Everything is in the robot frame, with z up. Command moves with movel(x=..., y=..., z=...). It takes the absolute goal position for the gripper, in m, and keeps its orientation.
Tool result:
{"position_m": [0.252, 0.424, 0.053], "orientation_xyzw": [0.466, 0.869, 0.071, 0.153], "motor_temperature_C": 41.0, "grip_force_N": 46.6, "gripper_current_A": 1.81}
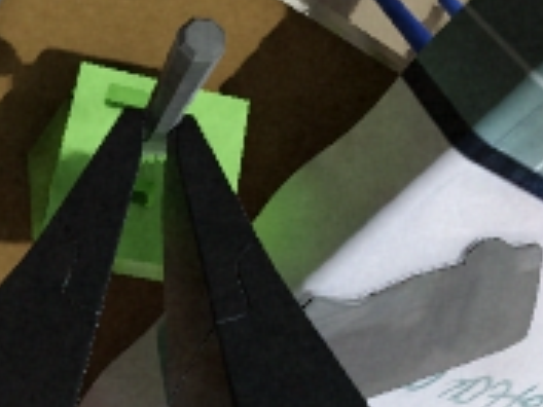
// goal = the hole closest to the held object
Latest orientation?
[0.466, 0.869, 0.071, 0.153]
